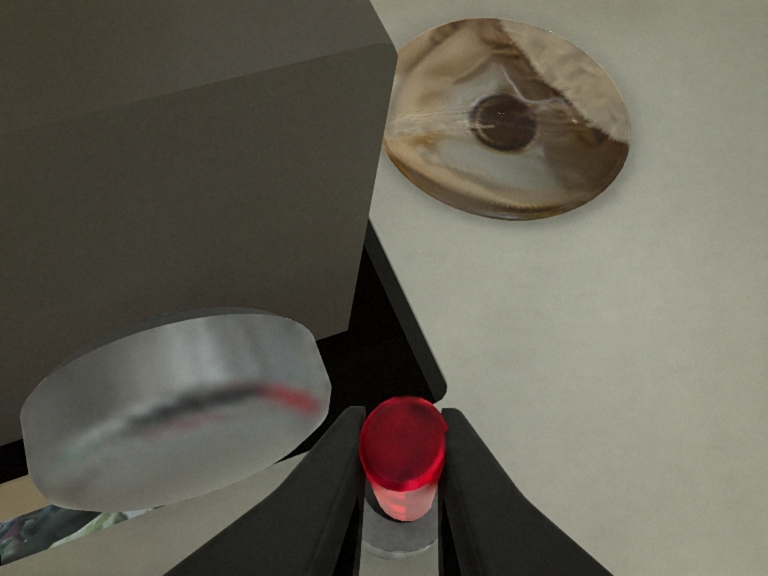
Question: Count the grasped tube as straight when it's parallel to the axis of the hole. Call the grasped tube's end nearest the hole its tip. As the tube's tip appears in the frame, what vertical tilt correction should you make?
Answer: Tip tilted down
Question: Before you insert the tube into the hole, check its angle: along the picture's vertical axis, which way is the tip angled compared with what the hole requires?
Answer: Up
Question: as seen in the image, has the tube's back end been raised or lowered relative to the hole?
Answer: it's been lowered.
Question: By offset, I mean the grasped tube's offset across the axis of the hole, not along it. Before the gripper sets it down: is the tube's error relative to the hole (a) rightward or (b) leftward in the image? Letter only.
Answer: a
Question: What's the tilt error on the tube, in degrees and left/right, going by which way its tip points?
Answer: 7.7° right
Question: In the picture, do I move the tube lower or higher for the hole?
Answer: Move it higher in the picture.
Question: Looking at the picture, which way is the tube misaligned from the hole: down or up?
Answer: Down
